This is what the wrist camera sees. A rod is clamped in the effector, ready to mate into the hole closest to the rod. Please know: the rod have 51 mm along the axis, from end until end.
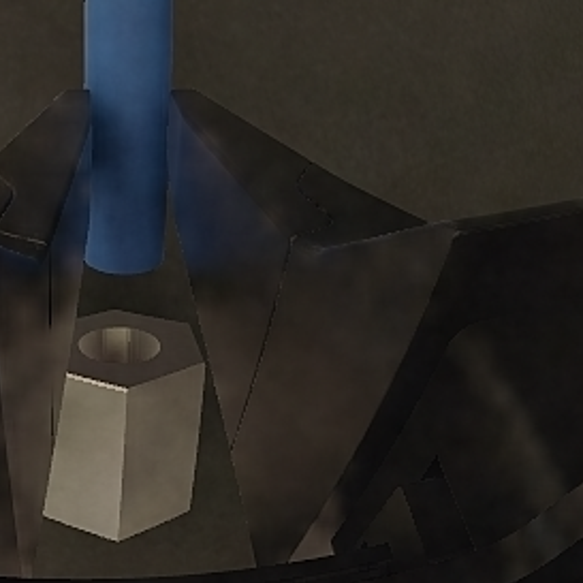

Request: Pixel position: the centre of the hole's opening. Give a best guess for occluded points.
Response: (119, 344)
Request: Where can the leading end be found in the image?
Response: (123, 261)
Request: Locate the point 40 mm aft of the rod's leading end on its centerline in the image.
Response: (129, 42)
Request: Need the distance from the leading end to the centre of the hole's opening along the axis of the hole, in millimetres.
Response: 22.0 mm
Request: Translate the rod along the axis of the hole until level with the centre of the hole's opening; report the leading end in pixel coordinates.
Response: (119, 366)
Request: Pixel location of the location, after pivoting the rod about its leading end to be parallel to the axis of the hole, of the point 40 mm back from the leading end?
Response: (127, 40)
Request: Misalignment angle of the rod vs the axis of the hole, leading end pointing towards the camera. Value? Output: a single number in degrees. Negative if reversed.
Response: -6
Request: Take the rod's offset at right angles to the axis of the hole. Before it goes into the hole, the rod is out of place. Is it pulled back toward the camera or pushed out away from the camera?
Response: Pulled back
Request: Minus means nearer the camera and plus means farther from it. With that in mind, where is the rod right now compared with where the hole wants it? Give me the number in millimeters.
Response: -9.2 mm
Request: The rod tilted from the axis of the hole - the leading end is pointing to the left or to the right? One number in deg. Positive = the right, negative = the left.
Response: 0
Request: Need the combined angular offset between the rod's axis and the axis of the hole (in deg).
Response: 6 degrees
